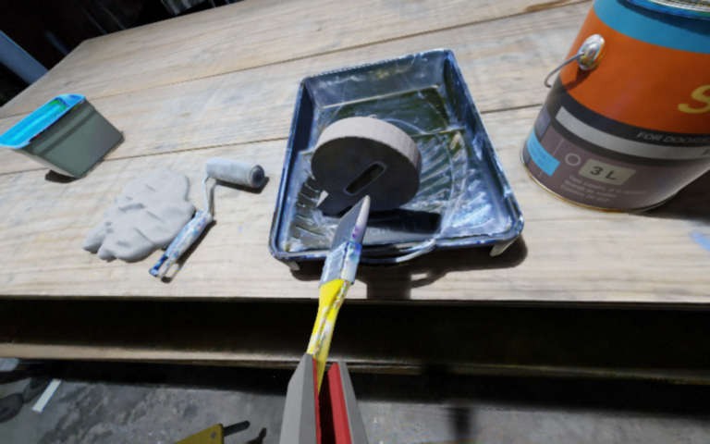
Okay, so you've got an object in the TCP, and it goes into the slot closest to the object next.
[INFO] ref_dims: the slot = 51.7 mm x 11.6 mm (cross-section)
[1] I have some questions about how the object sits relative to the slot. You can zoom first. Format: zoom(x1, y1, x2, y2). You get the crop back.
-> zoom(220, 90, 520, 390)
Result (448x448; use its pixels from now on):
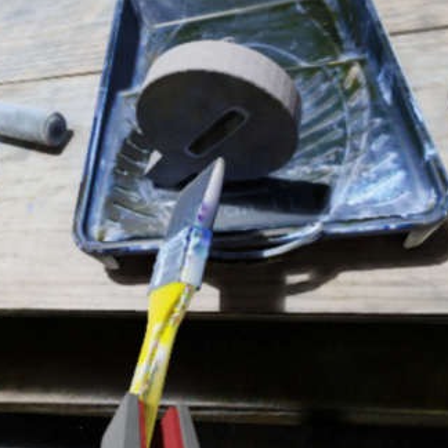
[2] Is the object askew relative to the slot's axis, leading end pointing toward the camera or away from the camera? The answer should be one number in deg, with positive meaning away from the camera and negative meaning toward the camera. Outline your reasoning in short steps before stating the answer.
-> If it were straight, the object would be seen about 59° from end-on
It's seen about 58° from end-on
Its rear end leans 59 - 58 = 1° toward the camera, so its leading end points away from the camera
Answer: 1
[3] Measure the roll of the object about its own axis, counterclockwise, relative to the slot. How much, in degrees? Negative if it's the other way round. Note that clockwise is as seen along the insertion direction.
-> 4
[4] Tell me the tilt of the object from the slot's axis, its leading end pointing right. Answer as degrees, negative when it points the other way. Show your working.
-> Leading end at [201, 176]
50 mm back along its center line: [179, 258]
If it were straight, that would be at [177, 259]
The difference has a component of 2.0 px right
At about 2.0 px/mm, that's 2.0 / 2.0 = 1.0 mm
Its rear end leans asin(1.0 / 50) = 1° that way, so its leading end points left
Answer: -1
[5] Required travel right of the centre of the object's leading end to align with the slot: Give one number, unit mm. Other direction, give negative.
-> 0.3
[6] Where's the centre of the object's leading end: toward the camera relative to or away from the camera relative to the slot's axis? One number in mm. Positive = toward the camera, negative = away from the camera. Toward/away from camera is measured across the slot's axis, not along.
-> -8.6
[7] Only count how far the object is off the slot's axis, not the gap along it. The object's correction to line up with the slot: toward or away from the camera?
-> Toward
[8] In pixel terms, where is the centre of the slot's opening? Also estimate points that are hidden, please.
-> [213, 135]
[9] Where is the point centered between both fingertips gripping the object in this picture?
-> [146, 430]
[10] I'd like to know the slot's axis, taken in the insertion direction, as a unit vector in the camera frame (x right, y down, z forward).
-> [0.24, -0.85, 0.47]
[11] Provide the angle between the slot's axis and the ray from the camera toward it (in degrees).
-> 52
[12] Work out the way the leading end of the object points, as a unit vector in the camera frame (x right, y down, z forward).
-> [0.21, -0.85, 0.49]
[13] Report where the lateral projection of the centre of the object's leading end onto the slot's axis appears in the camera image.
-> [204, 169]
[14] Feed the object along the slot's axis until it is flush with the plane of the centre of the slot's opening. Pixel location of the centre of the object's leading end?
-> [210, 143]
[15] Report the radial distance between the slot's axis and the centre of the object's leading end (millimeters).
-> 8.6
